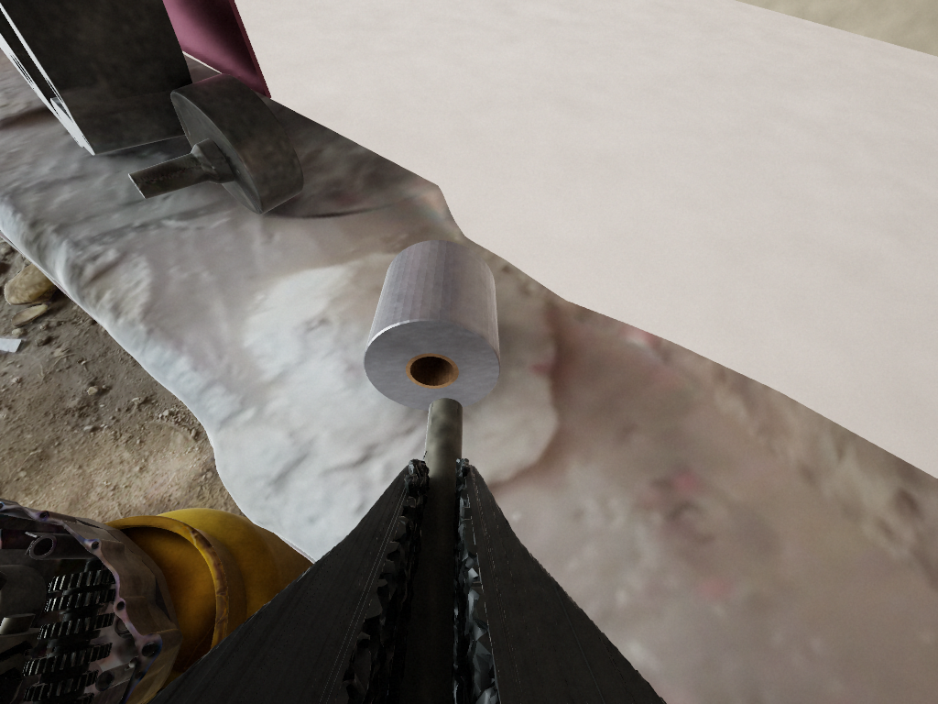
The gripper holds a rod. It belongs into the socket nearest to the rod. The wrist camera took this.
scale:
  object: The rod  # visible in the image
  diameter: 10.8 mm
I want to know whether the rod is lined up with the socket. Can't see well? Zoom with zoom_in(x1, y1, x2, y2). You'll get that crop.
zoom_in(350, 300, 570, 520)
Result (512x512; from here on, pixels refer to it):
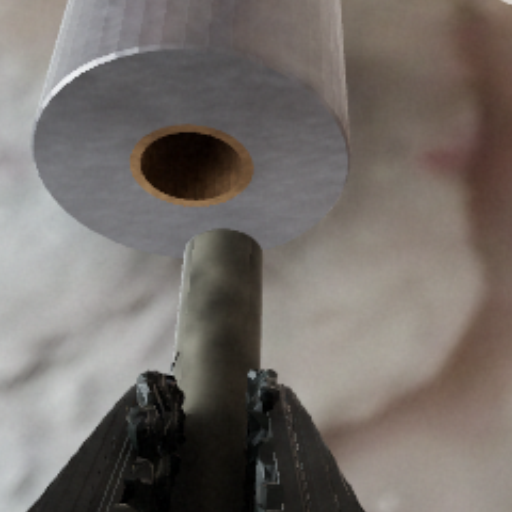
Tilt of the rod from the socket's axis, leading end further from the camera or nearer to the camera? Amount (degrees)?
further, 2°
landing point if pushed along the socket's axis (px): [229, 172]
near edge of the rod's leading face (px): [227, 225]
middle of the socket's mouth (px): [191, 167]
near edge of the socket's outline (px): [193, 132]
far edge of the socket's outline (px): [189, 200]
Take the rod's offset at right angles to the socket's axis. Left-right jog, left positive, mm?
6 mm
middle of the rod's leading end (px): [224, 251]
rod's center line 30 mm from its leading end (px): [210, 461]
